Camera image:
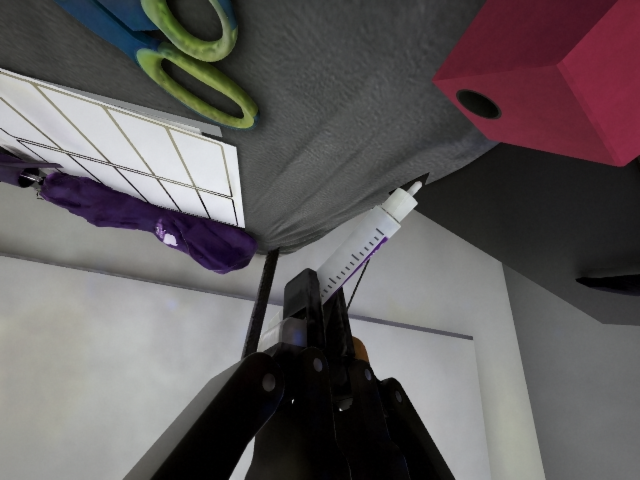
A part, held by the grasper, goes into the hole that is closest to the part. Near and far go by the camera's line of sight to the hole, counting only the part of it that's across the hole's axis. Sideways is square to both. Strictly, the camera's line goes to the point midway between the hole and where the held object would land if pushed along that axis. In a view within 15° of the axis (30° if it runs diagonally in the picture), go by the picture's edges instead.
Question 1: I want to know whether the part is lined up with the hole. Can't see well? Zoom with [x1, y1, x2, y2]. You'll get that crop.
[320, 90, 570, 340]
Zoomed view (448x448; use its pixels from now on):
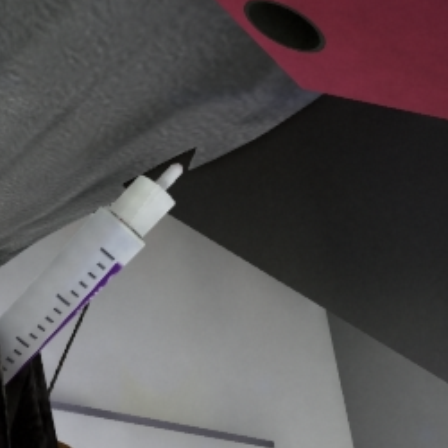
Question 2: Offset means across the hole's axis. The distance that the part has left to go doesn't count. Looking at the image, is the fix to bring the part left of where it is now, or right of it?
The fix is to bring it left.
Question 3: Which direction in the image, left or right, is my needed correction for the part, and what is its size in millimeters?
Left, 2.6 mm
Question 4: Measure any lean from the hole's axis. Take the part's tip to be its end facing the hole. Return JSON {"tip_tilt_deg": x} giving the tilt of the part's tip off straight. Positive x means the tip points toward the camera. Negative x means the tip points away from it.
{"tip_tilt_deg": -14}
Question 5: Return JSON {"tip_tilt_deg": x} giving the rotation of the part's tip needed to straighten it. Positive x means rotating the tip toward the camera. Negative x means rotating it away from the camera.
{"tip_tilt_deg": 14}
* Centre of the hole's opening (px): [282, 26]
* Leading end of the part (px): [180, 165]
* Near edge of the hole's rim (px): [294, 12]
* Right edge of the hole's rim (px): [317, 46]
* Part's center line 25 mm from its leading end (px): [108, 240]
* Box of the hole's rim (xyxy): [248, 2, 320, 49]
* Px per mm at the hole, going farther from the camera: 2.1
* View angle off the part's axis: 76 degrees
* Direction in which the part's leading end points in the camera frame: [0.64, -0.73, -0.25]
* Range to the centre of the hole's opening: 10.7 cm
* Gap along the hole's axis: 31.6 mm
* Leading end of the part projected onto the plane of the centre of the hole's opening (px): [294, 32]
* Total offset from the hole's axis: 2.7 mm
